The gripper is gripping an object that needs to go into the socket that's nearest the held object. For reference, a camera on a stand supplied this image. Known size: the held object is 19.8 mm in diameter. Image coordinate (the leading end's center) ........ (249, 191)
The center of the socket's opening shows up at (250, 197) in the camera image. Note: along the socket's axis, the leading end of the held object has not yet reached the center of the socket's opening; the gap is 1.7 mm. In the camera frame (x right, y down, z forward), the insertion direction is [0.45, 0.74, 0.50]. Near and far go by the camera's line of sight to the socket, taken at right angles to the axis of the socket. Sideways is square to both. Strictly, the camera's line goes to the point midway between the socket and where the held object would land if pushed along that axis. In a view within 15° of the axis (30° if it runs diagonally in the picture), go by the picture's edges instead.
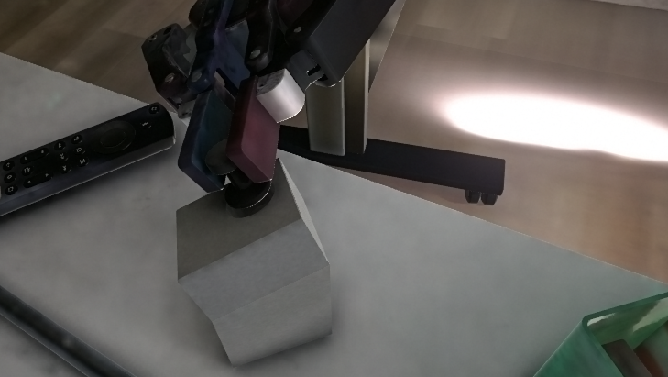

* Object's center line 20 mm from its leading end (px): (225, 154)
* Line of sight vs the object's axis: 55.5°
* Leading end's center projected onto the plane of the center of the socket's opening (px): (251, 194)
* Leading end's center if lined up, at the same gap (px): (248, 194)
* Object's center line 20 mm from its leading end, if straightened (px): (225, 154)
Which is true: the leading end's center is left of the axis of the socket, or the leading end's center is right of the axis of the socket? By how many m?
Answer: Right, 0.0011 m
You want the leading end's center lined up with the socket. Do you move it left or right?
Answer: Left
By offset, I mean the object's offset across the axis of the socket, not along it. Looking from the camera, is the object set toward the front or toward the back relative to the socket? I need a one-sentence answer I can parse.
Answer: It is set toward the back.
